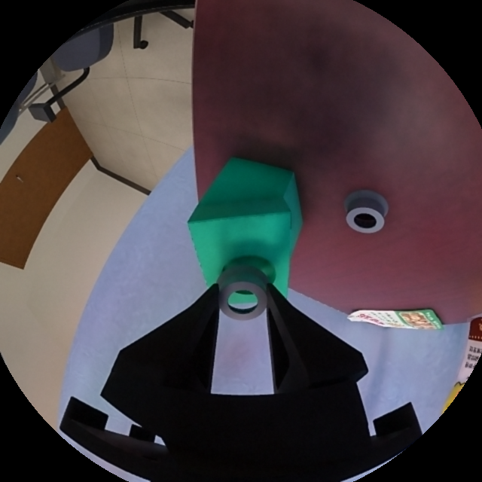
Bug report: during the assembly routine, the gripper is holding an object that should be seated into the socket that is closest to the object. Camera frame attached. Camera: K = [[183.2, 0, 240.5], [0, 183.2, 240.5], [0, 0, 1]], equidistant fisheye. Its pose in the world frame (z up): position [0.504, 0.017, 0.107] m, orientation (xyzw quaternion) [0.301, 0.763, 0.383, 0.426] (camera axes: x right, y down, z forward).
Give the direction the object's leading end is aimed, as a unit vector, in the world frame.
[0.79, 0.16, -0.59]
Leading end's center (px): (242, 289)

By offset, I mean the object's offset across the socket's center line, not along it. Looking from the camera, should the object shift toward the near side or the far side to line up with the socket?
Near side

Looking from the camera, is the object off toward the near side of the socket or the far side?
Far side

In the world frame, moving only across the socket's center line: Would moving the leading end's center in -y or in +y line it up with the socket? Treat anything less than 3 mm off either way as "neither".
neither
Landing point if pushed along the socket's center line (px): (242, 281)
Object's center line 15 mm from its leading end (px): (242, 302)

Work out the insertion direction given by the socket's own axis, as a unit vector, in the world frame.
[0.66, 0.00, -0.75]

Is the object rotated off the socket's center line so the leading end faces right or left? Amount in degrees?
0 degrees

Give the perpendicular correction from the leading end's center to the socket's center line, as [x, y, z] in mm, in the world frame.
[-4.6, 0.2, -4.1]
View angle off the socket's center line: 44 degrees
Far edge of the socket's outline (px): (248, 294)
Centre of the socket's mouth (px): (248, 276)
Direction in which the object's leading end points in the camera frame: [0.02, -0.31, 0.95]
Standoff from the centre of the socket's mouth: 8 mm
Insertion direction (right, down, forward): [0.01, -0.54, 0.84]

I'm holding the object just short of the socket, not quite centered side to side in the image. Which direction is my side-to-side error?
Leftward.

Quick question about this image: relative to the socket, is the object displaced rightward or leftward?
It's displaced leftward.

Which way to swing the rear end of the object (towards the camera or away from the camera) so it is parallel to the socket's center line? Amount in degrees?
Away, 15 degrees
